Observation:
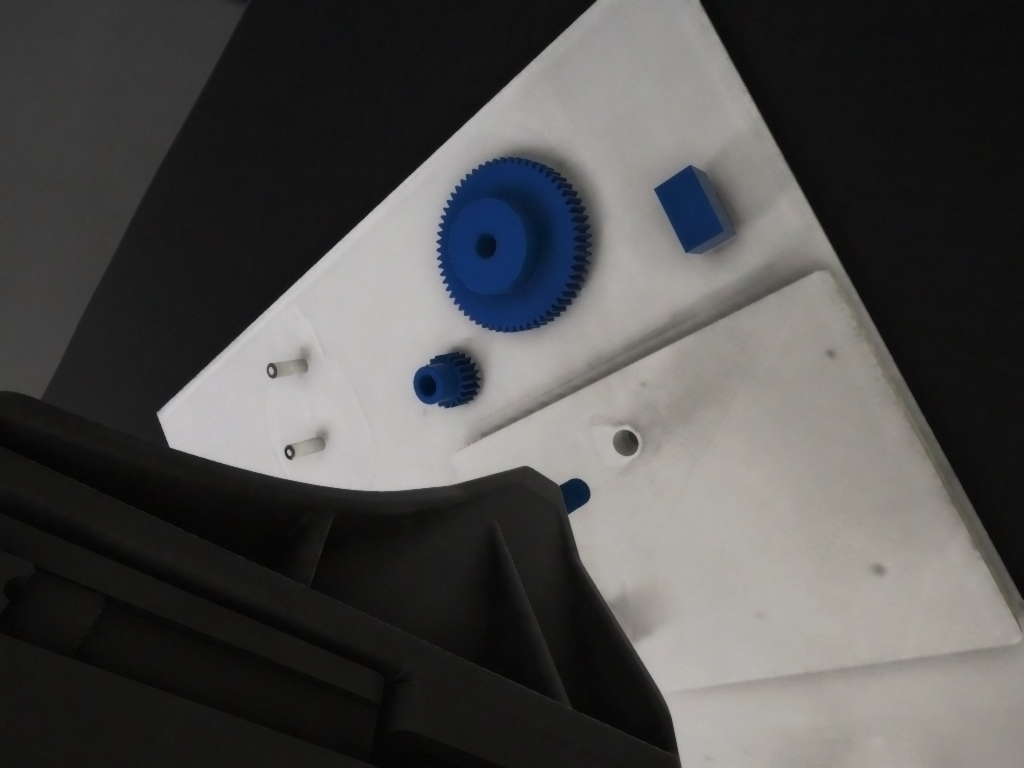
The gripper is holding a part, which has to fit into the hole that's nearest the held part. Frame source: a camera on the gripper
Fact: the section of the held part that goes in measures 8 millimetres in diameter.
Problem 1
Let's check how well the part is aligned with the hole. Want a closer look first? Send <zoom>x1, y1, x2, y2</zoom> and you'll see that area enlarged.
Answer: <zoom>540, 400, 660, 520</zoom>
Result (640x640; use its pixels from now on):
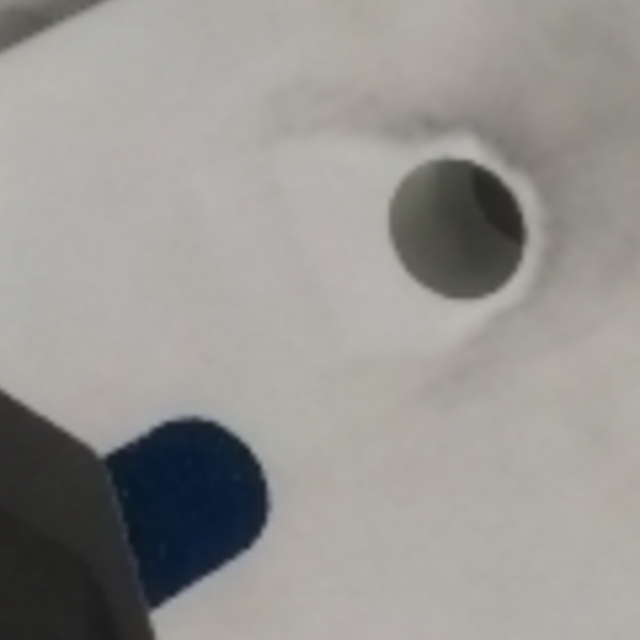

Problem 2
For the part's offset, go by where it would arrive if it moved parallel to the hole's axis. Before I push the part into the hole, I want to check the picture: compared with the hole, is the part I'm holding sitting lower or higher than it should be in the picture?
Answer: lower

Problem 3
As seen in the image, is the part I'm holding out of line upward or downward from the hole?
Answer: downward

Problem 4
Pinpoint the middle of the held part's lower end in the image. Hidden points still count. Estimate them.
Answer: (204, 486)

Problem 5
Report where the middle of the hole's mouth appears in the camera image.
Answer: (455, 229)

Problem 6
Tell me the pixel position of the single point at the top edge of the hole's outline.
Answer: (458, 159)

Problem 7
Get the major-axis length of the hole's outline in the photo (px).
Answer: 145 px

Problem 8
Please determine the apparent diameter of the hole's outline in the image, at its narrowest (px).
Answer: 127 px

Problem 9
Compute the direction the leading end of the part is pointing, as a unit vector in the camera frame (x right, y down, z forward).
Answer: [0.57, -0.14, 0.81]

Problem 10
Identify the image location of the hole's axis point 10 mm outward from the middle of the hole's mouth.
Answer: (390, 267)

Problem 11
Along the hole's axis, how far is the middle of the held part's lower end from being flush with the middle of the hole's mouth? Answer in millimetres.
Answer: 31.9 mm

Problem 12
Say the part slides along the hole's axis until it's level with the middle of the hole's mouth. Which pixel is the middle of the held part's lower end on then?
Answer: (433, 335)

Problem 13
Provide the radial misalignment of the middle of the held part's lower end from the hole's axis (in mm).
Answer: 7.2 mm

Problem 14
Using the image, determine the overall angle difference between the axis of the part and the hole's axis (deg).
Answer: 2°
